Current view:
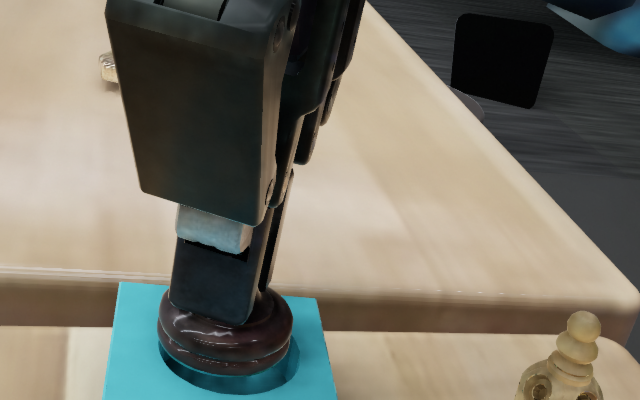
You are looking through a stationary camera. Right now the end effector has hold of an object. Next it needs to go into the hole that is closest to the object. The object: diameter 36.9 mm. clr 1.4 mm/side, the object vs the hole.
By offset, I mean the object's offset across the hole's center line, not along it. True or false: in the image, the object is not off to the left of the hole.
False
